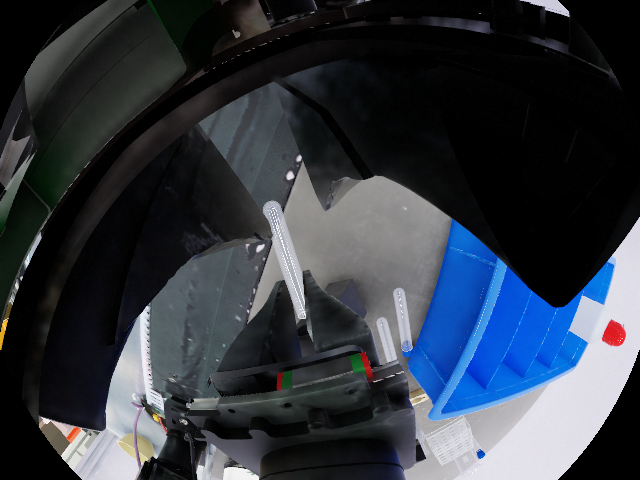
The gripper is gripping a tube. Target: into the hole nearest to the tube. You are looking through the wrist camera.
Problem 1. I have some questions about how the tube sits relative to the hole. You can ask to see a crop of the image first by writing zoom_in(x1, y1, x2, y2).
zoom_in(250, 250, 370, 370)
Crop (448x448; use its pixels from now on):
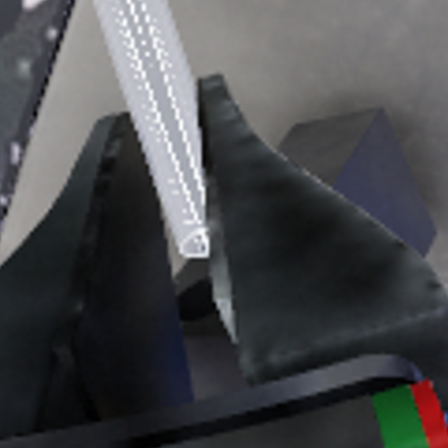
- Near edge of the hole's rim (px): [212, 313]
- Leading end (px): [212, 240]
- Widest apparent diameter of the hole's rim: 76 px
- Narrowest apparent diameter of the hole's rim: 36 px
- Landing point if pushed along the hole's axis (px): [238, 288]
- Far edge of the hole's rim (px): [196, 282]
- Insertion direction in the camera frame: [0.41, 0.90, 0.18]
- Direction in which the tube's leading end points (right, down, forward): [0.29, 0.95, 0.09]
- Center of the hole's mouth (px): [204, 297]
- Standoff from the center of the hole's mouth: 11 mm
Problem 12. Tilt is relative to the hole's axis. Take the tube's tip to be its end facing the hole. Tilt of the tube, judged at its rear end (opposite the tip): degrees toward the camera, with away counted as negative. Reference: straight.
-3°
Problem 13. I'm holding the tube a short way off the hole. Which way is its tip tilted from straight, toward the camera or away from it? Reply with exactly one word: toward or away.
toward
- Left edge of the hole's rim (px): [170, 314]
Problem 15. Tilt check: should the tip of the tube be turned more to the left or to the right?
right
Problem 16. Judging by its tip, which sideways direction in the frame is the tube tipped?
Left
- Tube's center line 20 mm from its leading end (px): [175, 137]
